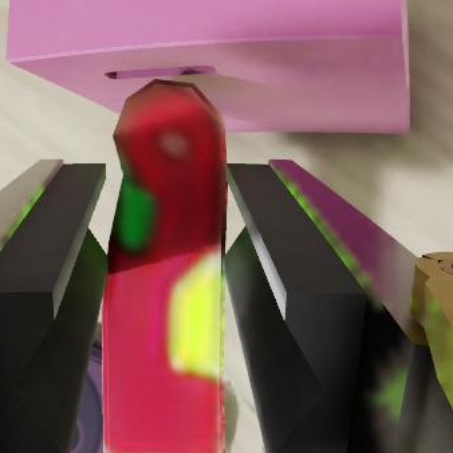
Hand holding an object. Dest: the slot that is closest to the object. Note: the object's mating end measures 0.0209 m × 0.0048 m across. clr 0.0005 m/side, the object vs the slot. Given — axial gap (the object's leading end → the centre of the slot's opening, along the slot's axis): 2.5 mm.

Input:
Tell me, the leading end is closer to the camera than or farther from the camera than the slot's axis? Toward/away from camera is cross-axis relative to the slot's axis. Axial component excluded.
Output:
closer
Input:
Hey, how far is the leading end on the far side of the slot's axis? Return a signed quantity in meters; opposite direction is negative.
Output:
-0.0042
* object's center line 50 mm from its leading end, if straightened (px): (163, 357)
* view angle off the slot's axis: 75°
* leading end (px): (170, 79)
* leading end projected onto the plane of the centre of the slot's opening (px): (170, 66)
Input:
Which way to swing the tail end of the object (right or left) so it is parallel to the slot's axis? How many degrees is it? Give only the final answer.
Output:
left, 1°
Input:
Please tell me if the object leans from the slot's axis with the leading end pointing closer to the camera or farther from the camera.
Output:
closer
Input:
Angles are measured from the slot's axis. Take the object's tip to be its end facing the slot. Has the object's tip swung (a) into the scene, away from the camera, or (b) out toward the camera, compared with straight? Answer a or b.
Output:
b
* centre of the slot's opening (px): (159, 72)
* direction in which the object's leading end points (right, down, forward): [0.00, -0.96, -0.27]
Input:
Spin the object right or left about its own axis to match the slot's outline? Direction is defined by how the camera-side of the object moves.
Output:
left
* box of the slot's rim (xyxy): [105, 65, 216, 79]
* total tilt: 7°
